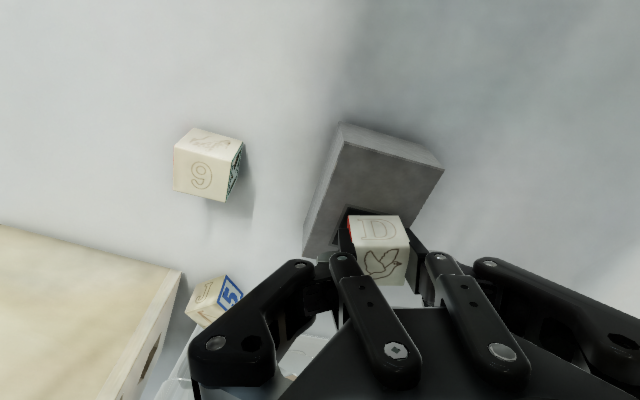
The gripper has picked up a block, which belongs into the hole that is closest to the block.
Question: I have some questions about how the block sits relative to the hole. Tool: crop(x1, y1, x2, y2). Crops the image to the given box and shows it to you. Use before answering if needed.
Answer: crop(300, 180, 430, 310)
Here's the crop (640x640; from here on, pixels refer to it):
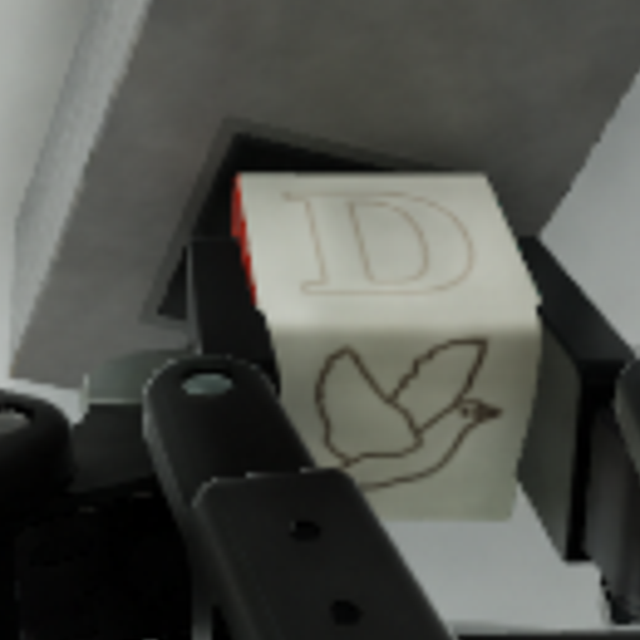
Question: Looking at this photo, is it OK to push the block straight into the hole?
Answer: No. Swing the block's back end 4° away from the viewer, pivoting on its leading end. Twist it 17° clockwise, as seen from its back end. Move the block 4.5 mm to the left and 2.0 mm toward the viewer. Then push it straight in.
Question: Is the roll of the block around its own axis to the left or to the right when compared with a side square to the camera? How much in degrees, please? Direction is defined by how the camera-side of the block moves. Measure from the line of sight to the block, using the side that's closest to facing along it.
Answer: Right, 16°
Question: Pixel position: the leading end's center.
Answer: x=349, y=266
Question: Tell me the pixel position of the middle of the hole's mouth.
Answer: x=309, y=253
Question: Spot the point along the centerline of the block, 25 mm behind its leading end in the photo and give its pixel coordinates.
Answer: x=383, y=401
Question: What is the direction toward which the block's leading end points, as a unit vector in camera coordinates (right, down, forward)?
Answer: [0.00, -0.50, 0.87]
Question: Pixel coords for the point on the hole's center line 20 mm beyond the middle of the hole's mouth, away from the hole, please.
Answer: x=335, y=364
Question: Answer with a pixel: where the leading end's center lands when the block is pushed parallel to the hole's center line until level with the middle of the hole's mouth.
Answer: x=346, y=257
